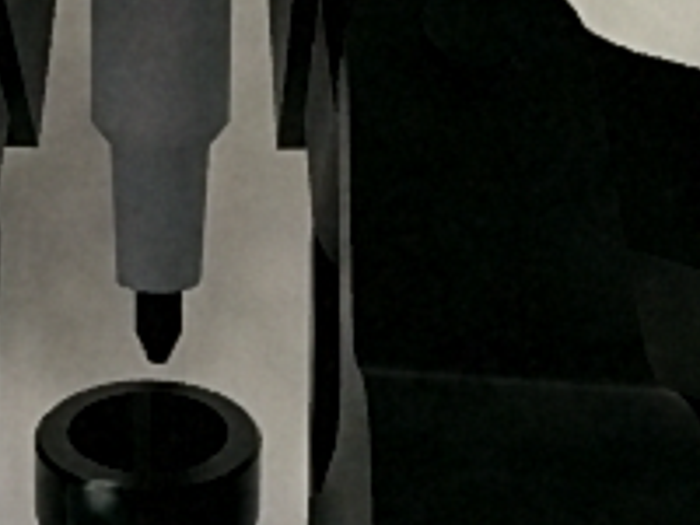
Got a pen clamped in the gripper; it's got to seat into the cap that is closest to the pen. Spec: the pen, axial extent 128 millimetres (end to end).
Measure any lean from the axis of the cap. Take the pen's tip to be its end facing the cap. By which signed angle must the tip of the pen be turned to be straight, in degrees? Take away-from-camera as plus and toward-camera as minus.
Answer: +6°

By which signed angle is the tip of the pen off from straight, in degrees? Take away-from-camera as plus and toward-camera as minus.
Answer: -6°

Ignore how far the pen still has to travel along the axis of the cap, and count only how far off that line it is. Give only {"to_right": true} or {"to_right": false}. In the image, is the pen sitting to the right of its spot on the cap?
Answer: {"to_right": true}

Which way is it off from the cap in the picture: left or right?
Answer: Right

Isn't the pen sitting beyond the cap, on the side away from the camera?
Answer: Yes

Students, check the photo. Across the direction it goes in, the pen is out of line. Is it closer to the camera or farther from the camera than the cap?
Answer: Farther
